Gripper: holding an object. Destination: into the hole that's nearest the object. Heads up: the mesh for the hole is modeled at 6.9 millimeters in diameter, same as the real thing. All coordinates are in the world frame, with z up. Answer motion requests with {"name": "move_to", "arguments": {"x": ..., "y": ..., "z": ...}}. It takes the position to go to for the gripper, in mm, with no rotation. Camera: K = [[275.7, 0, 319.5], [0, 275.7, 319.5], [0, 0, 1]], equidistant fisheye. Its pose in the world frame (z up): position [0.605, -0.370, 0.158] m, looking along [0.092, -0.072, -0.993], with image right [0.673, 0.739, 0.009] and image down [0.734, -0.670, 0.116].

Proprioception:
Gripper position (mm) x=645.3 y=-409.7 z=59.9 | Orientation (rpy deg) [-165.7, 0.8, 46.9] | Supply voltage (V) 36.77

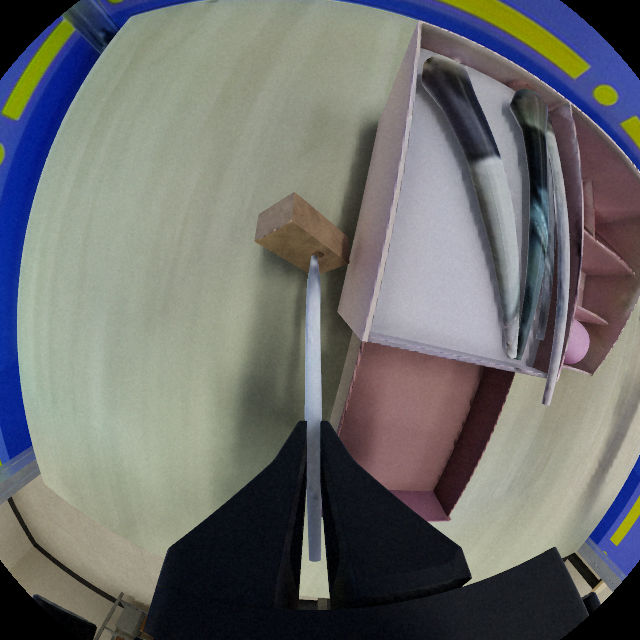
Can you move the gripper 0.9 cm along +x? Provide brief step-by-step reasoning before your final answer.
Now at x=645.3 y=-409.7 z=59.9
Move by x=9.0 y=0.0 z=0.0
x: 645.3 + 9.0 = 654.3
y: -409.7 + 0.0 = -409.7
z: 59.9 + 0.0 = 59.9
Answer: {"name": "move_to", "arguments": {"x": 654.3, "y": -409.7, "z": 59.9}}
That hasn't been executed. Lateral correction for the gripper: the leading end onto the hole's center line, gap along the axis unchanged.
{"name": "move_to", "arguments": {"x": 649.2, "y": -410.7, "z": 52.8}}
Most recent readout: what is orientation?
[-165.7, 0.8, 46.9]
